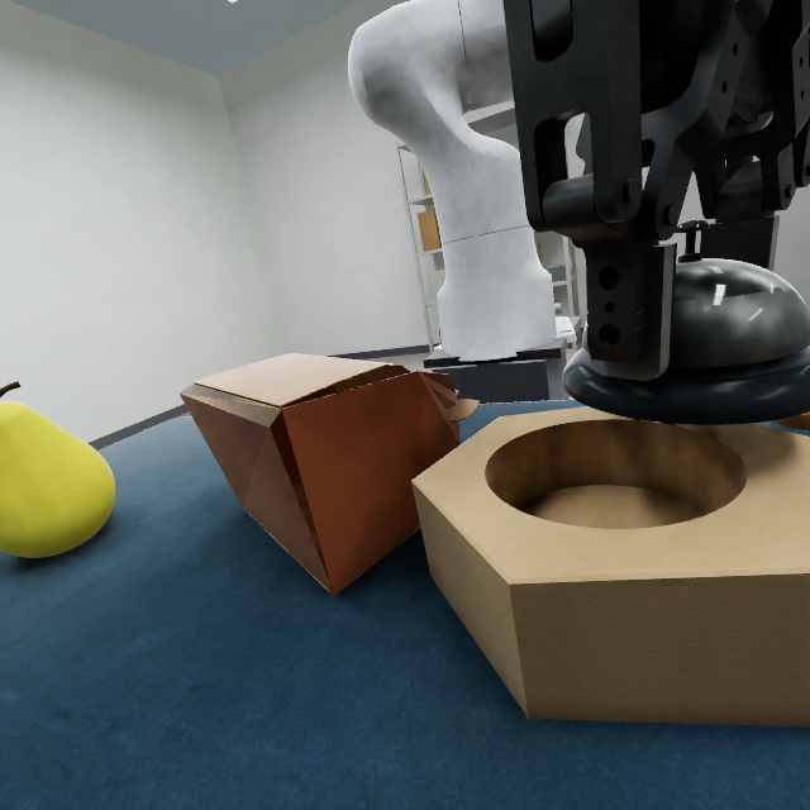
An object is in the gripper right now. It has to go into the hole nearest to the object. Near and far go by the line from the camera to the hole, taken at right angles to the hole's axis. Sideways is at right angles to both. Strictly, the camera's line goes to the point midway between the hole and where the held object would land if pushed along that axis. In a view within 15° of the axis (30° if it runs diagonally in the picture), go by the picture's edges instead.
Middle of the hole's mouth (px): (601, 461)
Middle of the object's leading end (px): (681, 379)
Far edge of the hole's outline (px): (607, 419)
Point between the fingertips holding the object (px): (685, 342)
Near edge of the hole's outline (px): (592, 528)
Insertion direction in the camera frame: [0.19, 0.94, 0.28]
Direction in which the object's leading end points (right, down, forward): [0.15, 0.93, 0.34]
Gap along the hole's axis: 22.1 mm
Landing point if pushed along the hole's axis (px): (682, 435)

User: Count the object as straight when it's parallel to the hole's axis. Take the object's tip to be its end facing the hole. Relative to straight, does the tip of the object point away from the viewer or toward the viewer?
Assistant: away

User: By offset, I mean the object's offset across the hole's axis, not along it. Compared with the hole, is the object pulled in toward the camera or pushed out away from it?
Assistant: Pushed out
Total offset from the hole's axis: 35.5 mm
